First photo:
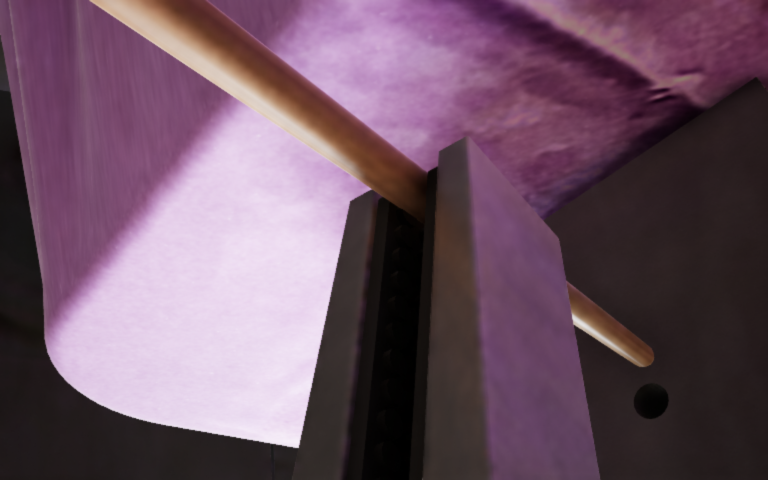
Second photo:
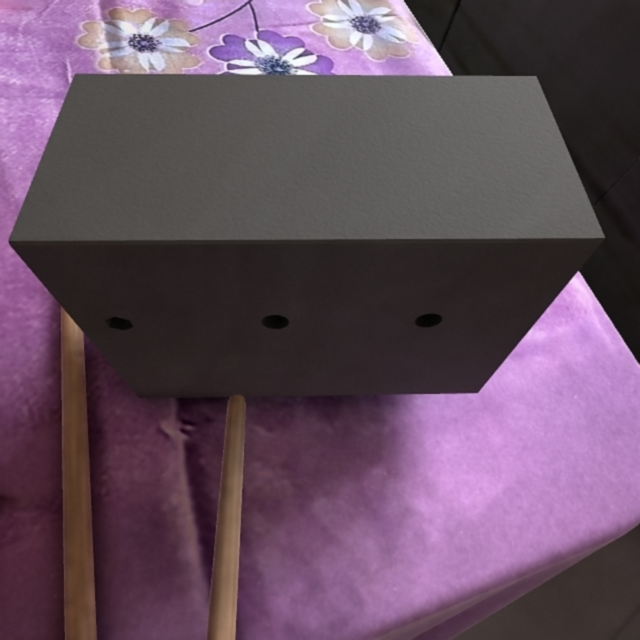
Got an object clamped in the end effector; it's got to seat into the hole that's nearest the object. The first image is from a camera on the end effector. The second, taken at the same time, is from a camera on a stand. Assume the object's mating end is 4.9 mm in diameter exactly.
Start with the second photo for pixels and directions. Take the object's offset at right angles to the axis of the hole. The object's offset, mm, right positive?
-8.4 mm
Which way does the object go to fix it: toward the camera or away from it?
Away from the camera, 1.5 mm.
